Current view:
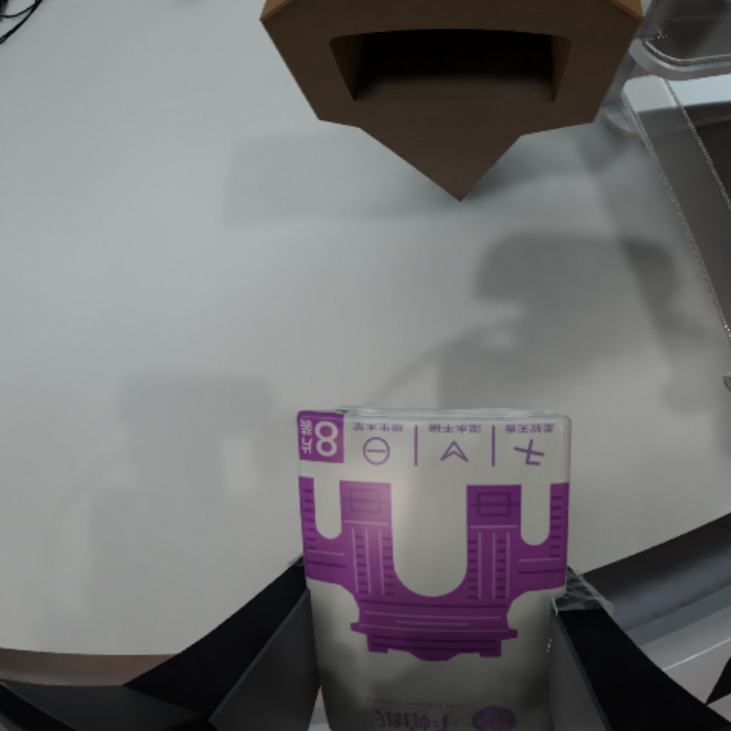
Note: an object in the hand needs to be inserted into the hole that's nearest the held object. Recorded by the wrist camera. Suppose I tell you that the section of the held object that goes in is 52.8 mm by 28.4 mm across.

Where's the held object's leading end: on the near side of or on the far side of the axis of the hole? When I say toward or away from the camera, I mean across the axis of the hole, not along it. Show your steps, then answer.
Leading end at (435, 408), hole at (450, 68)
Gap along the axis ≈ 78.7 mm
Pushed straight in, it lands at (449, 74)
Its miss has a component of 6.9 px to the far side
Scale that way ≈ 2.36 px/mm
Offset = 6.9 / 2.36 = 2.9 mm
Answer: Far side
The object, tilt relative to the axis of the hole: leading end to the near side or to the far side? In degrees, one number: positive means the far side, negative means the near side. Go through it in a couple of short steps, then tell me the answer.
Leading end at (435, 408)
50 mm back along its center line: (439, 627)
If it were straight, that would be at (437, 625)
The difference has a component of 1.8 px to the near side
At about 2.13 px/mm, that's 1.8 / 2.13 = 0.8 mm
Its tail end leans asin(0.8 / 50) = 1° that way, so its leading end points to the far side
Answer: 1
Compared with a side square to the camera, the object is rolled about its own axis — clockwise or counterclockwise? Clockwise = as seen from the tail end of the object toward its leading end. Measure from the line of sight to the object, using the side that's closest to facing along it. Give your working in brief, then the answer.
Across its leading end, its midline runs from (316, 406) to (561, 409)
Square to the camera, that would run from (312, 406) to (559, 408)
So it's rolled about 6° counterclockwise
Answer: Counterclockwise
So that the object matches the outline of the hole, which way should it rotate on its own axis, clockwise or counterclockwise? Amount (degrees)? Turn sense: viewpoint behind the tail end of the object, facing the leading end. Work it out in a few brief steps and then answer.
Across its leading end, its midline runs from (316, 406) to (561, 409)
Matched to the hole, that would run from (315, 406) to (561, 409)
So it's rolled about 1° counterclockwise
Answer: 1° clockwise
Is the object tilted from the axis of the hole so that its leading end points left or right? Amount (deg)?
1° left
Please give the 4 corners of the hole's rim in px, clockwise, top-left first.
(325, 36), (575, 35), (554, 104), (353, 103)
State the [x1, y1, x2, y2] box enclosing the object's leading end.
[291, 403, 574, 413]
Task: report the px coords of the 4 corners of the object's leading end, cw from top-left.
(291, 409), (335, 403), (552, 406), (574, 413)
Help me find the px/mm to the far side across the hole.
2.4
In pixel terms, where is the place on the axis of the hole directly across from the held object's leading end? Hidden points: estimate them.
(436, 409)
